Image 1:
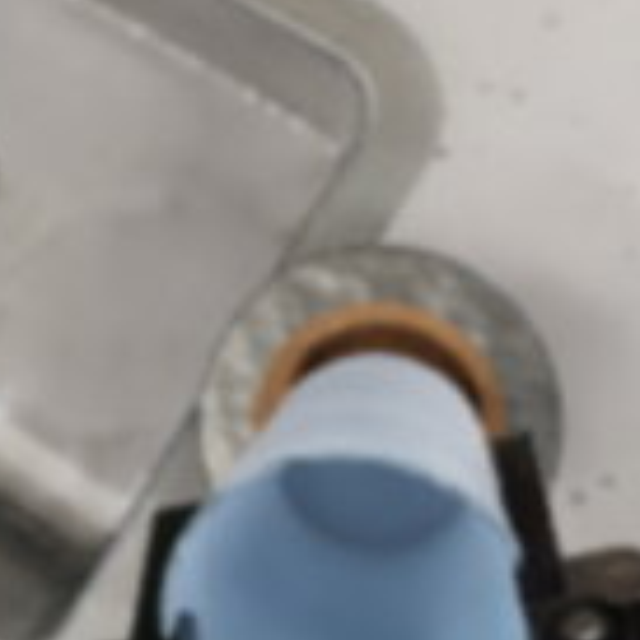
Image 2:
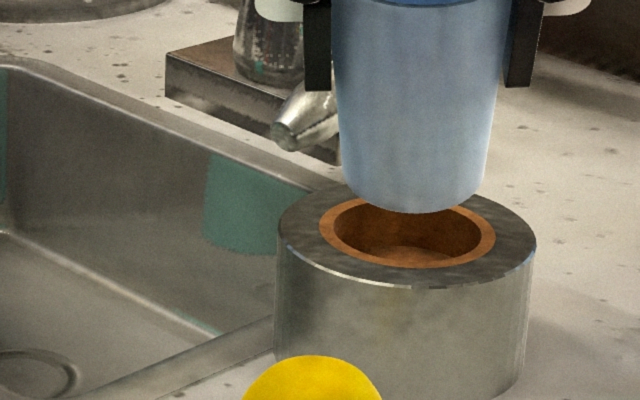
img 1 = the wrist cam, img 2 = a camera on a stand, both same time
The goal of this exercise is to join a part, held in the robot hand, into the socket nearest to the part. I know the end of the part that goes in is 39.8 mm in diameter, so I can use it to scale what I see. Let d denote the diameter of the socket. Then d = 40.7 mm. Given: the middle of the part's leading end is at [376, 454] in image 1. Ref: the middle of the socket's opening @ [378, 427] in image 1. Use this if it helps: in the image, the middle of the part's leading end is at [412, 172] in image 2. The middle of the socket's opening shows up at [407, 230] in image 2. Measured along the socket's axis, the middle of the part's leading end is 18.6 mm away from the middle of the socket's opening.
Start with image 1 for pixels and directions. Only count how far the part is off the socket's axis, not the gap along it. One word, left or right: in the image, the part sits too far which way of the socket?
right
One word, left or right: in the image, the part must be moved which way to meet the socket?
left
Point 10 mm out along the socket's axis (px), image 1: [375, 430]
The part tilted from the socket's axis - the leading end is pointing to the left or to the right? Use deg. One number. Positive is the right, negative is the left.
0
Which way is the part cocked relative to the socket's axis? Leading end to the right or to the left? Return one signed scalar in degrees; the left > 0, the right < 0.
0
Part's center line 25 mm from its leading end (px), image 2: [415, 94]
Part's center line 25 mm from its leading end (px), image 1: [368, 507]
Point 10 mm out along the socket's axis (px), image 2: [409, 196]
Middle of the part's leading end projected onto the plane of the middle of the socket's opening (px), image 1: [382, 445]
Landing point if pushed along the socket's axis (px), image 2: [407, 235]
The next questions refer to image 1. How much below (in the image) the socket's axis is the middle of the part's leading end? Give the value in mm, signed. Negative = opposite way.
4
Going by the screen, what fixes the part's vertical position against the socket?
Bring it higher
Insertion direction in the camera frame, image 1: [0.05, 0.02, 1.00]
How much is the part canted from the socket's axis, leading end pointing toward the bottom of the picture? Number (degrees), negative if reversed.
-14
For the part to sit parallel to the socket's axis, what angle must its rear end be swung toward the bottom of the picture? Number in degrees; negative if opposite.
-14
